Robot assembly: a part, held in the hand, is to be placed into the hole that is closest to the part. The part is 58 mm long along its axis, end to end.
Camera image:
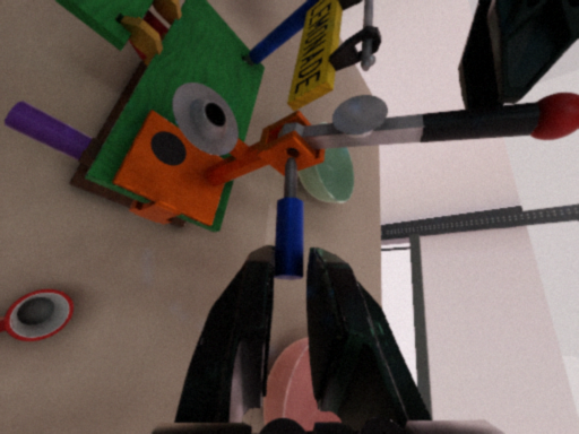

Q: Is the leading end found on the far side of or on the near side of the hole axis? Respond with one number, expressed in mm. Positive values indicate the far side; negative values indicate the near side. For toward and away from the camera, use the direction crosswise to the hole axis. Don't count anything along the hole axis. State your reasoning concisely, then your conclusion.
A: Leading end at (291, 159), hole at (292, 153)
Gap along the axis ≈ 5.2 mm
Pushed straight in, it lands at (292, 150)
Its miss has a component of 2.3 px to the near side
Scale that way ≈ 1.24 px/mm
Offset = 2.3 / 1.24 = 1.9 mm
=> -1.9
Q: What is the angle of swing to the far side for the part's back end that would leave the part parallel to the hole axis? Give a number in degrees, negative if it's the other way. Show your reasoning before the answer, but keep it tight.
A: If it were straight, the part would be seen about 54° from end-on
It's seen about 54° from end-on
Its back end leans 54 - 54 = 0°
=> 0
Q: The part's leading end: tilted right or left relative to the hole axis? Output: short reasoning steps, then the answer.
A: Leading end at (291, 159)
50 mm back along its center line: (288, 257)
If it were straight, that would be at (273, 255)
The difference has a component of 15.7 px right
At about 2.37 px/mm, that's 15.7 / 2.37 = 6.6 mm
Its back end leans asin(6.6 / 50) = 8° that way, so its leading end points left
=> left
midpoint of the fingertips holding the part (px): (288, 250)
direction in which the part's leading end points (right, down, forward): [0.02, -0.92, 0.38]
